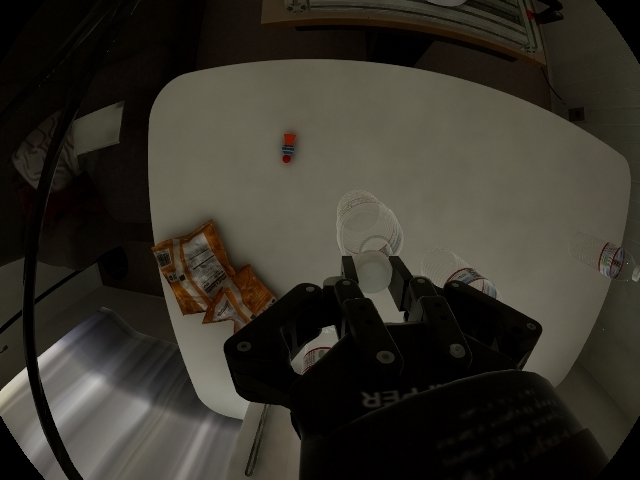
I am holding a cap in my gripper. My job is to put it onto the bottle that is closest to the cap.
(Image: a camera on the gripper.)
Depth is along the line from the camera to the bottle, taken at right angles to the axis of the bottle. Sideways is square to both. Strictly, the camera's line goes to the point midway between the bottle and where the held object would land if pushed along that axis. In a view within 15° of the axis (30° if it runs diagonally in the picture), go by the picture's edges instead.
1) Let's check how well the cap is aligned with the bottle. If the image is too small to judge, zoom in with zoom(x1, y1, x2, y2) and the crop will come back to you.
zoom(310, 210, 410, 310)
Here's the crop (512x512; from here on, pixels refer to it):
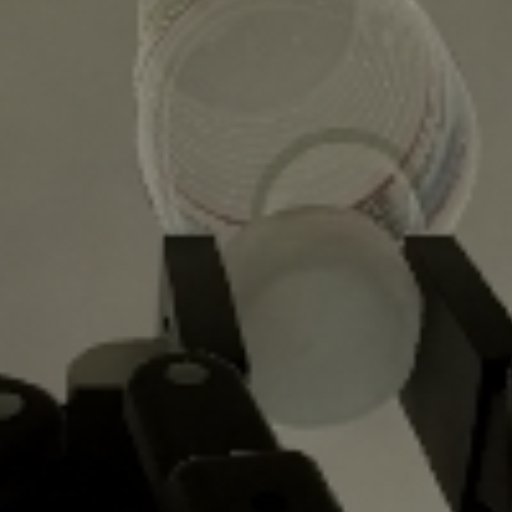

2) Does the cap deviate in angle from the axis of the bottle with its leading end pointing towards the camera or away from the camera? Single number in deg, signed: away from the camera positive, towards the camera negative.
-3.6

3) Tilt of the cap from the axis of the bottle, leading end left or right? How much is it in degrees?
Left, 0.8 degrees
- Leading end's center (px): (306, 302)
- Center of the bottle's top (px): (351, 239)
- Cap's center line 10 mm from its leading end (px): (319, 337)
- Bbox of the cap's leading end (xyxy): [200, 203, 409, 395]
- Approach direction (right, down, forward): [0.05, -0.28, 0.96]
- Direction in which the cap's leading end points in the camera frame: [0.01, -0.33, 0.94]
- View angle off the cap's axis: 27.9 degrees
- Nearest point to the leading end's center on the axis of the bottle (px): (375, 286)
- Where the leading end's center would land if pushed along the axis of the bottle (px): (288, 253)
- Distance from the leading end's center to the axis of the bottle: 9.4 mm
